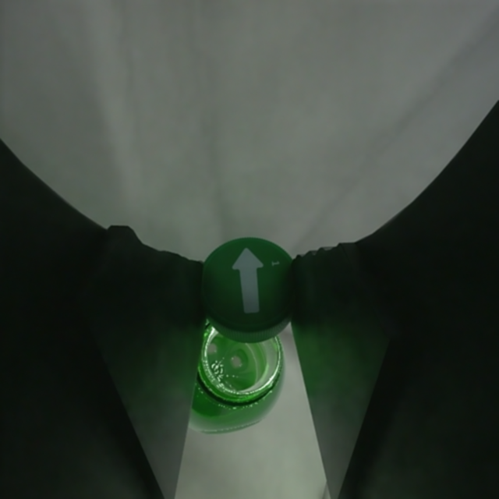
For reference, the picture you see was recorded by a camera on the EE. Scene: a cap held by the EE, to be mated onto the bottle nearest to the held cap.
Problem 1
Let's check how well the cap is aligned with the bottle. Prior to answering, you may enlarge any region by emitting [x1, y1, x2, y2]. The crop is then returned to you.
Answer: [100, 220, 370, 490]
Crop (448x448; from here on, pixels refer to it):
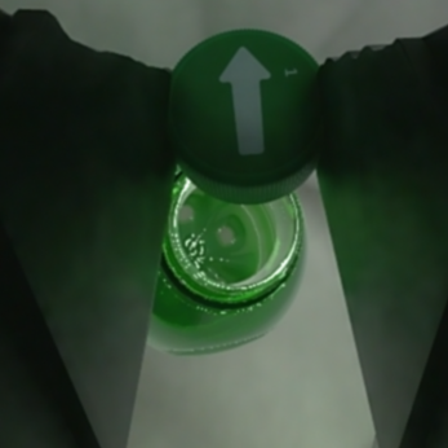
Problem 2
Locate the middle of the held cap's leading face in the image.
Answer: [248, 126]
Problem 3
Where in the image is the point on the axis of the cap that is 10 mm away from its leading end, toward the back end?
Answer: [247, 105]
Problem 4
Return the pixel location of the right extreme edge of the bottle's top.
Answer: [303, 222]
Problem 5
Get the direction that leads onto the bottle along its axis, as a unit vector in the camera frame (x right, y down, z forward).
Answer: [-0.15, 0.38, 0.91]
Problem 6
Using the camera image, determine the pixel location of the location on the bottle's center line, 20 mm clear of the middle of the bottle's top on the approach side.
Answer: [254, 208]
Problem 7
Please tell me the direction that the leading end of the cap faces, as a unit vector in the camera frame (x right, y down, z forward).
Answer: [0.01, 0.49, 0.87]
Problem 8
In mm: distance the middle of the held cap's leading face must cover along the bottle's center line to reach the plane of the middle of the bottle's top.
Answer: Hard to tell when looking along the axis: about 0 to 9 mm. A side view would help.
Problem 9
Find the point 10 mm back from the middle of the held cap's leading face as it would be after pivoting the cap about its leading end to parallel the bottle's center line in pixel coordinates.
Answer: [256, 111]
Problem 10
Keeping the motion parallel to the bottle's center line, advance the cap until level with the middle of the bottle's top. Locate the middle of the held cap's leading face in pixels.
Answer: [245, 130]
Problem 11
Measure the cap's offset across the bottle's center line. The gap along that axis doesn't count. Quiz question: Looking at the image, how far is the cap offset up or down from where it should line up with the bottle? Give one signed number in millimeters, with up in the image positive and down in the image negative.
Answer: +17.0 mm
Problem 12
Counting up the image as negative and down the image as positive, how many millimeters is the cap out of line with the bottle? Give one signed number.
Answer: -17.0 mm
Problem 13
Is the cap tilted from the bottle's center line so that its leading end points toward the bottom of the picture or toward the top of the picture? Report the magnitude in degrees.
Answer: Down, 6°
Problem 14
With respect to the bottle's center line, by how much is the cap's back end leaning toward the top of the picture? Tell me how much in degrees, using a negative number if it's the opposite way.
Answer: 6
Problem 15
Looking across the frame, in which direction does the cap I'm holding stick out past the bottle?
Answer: To the right.
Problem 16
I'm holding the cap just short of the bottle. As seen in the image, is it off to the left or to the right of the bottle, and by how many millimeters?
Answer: To the right, 1.5 mm
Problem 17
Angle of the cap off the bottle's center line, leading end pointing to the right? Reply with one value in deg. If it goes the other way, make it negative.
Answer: 9
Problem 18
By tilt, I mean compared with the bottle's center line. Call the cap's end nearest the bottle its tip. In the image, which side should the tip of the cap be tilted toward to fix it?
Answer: Left
